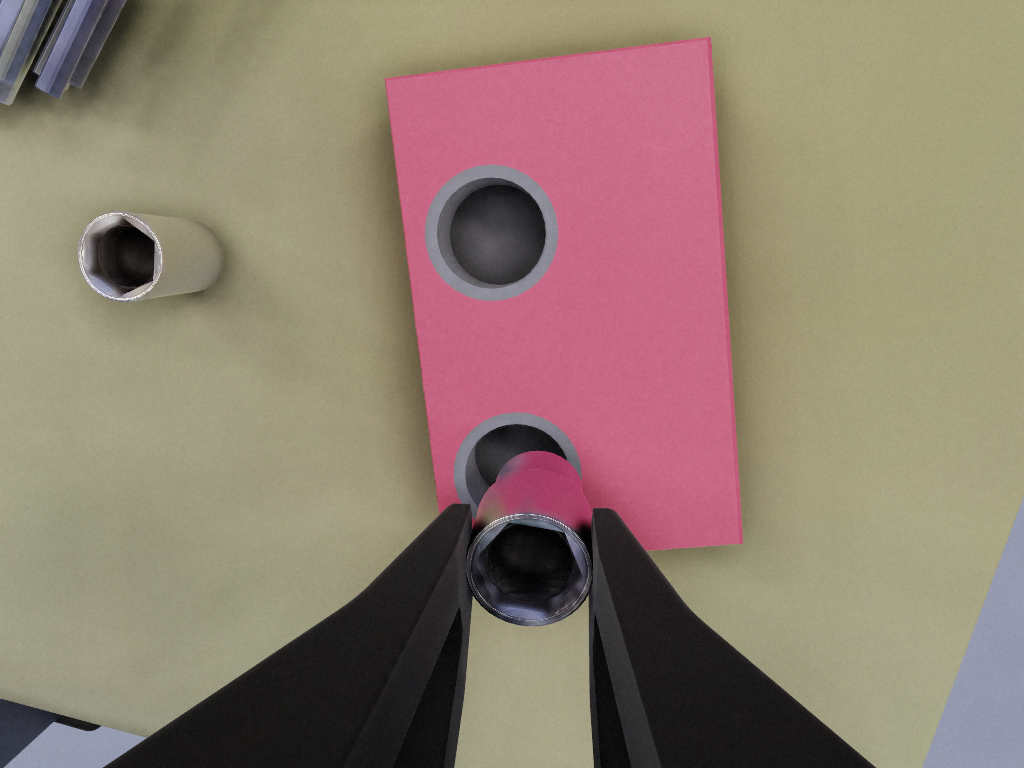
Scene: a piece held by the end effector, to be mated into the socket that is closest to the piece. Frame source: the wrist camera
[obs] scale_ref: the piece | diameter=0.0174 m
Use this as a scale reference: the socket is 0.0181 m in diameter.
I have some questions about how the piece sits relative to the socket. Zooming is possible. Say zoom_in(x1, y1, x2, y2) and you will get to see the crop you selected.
zoom_in(450, 340, 710, 600)
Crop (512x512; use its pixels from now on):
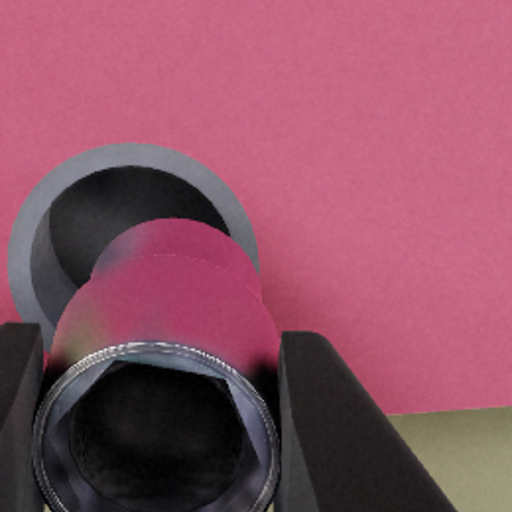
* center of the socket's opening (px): (132, 266)
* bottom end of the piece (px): (174, 296)
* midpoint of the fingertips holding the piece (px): (160, 394)
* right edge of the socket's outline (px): (234, 284)
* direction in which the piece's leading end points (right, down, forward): [0.09, -0.31, 0.95]
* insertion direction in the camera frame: [0.07, -0.16, 0.98]
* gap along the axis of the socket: 8.2 mm
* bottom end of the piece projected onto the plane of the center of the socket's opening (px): (178, 268)
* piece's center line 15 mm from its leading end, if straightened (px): (167, 356)
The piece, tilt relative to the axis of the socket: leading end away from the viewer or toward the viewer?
toward
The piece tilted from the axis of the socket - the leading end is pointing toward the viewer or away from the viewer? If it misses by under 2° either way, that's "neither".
toward
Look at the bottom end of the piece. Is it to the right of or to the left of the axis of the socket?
right
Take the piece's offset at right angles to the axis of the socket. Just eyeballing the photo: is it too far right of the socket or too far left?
It's too far right.
